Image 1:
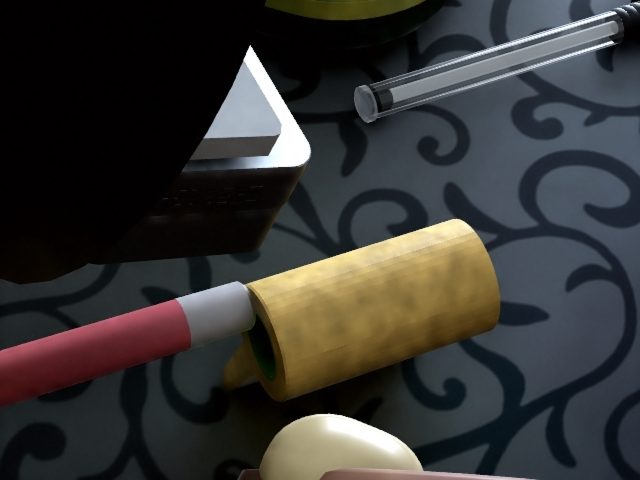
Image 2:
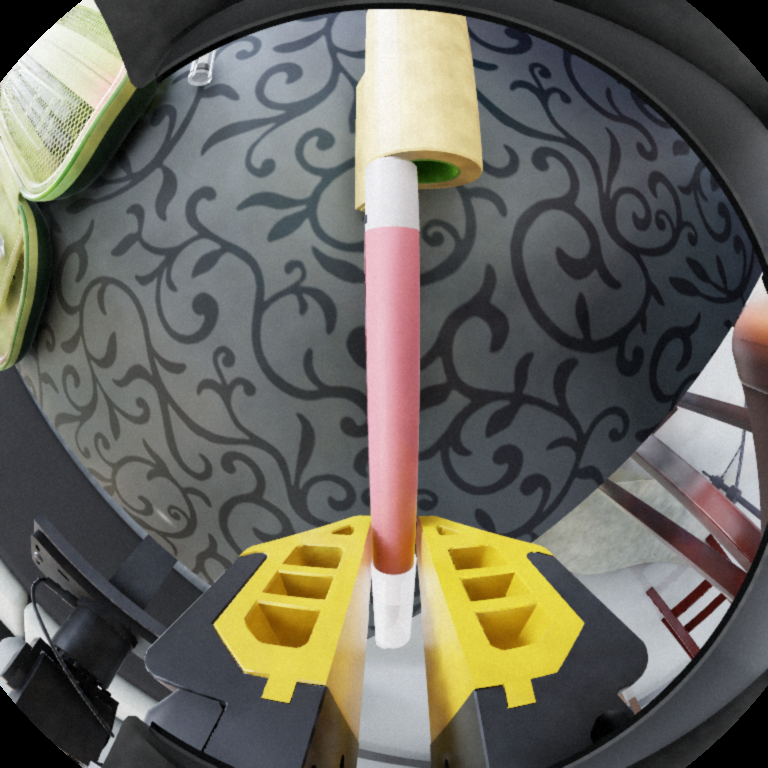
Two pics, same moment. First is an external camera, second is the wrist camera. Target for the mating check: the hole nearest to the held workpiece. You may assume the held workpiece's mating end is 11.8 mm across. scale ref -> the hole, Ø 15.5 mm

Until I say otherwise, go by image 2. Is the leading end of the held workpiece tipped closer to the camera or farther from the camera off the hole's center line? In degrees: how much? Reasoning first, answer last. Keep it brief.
If it were straight, the held workpiece would be seen about 68° from end-on
It's seen about 67° from end-on
Its rear end leans 68 - 67 = 1° closer to the camera, so its leading end points farther from the camera
Answer: farther, 1°
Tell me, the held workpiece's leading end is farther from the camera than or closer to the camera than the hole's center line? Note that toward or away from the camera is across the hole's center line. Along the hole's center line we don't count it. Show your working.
Image 2: leading end at [391, 164], hole at [423, 172]
Image 1: leading end at [247, 304], hole at [260, 343]
Let g be the gap along the axis, d the offset away from image 2's camera, and s the offset to the right in image 2
s ≈ -7.3 mm
In image 2 it looks -1.9 mm out along the axis: 0.94 g + 0.35 d + 0.02 s = -1.9
In image 1 it looks -9.4 mm across the axis (down is positive): 0.57 d + 0.82 s = -9.4
Solving: g = 0.4 mm, d = -6.0 mm
Answer: closer
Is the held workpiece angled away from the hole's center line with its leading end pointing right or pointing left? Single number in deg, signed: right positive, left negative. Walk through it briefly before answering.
Leading end at [391, 164]
50 mm back along its center line: [393, 388]
If it were straight, that would be at [392, 386]
The difference has a component of 1.4 px right
At about 4.47 px/mm, that's 1.4 / 4.47 = 0.3 mm
Its rear end leans asin(0.3 / 50) = 0° that way
Answer: 0
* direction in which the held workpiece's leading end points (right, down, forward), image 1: [0.90, -0.26, 0.35]
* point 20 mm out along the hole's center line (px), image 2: [425, 252]
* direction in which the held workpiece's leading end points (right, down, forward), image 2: [-0.01, -0.97, -0.24]
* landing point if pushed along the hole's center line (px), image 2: [391, 163]
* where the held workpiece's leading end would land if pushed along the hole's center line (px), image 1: [248, 303]
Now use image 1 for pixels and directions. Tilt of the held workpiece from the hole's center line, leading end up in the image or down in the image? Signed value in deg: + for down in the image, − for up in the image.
1
